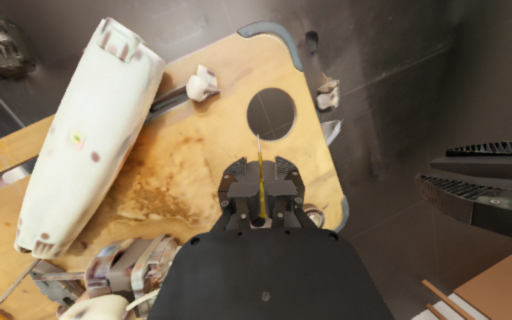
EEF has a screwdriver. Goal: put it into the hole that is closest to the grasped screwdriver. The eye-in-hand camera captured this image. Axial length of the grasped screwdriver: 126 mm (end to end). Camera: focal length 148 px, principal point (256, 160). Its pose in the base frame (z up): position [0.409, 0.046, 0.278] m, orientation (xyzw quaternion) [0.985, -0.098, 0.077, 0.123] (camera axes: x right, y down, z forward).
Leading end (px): (263, 213)
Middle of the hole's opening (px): (257, 220)
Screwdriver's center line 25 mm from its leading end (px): (262, 201)
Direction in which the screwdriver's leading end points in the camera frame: [0.07, 0.91, 0.41]
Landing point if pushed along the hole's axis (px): (263, 214)
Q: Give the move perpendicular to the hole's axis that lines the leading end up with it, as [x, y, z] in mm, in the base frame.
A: [-11.3, -2.1, 8.2]
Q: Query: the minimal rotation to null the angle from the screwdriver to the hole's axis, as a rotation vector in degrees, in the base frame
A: [7, -1, 2]
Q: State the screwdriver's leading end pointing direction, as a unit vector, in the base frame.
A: [-0.08, -0.98, -0.17]
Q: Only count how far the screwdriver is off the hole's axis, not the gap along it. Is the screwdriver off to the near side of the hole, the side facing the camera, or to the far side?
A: far
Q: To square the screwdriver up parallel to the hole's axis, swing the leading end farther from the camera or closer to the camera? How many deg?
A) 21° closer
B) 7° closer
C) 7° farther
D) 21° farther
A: C
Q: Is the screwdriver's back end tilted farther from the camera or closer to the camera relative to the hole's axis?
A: Farther
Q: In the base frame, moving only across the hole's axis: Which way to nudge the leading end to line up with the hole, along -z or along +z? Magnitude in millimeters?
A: 8.2 mm +z
